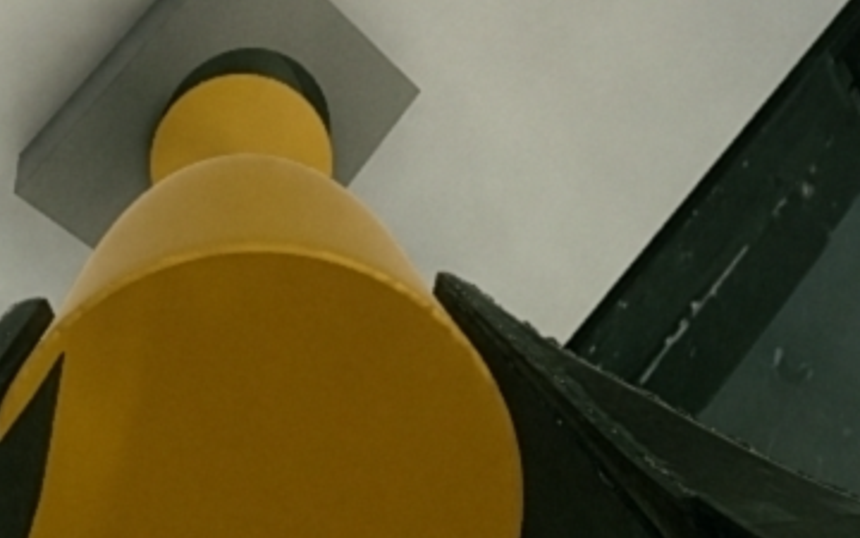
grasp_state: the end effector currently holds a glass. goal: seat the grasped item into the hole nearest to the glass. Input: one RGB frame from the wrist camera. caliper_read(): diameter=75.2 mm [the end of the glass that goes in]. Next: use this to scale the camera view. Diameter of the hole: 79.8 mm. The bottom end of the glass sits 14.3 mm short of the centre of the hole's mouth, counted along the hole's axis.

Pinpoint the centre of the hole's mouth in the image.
(248,137)
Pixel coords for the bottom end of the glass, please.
(241,163)
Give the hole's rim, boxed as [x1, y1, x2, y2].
[158, 48, 330, 227]
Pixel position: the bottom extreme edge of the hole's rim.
(248,226)
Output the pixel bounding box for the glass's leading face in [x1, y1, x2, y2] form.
[151, 73, 331, 251]
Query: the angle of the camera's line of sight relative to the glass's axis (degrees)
18 deg
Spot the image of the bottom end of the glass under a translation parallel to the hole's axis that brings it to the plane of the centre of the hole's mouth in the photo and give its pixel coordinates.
(231,153)
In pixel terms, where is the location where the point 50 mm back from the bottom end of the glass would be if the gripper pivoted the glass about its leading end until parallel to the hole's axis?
(285,208)
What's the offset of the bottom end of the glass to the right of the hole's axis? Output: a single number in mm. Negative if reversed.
-7.6
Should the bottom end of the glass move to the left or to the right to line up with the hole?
Right
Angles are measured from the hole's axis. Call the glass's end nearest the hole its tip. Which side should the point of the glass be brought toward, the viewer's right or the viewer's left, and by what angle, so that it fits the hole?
The viewer's left, 17°
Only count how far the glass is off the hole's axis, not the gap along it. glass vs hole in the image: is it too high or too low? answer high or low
low
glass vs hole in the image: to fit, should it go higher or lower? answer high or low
high
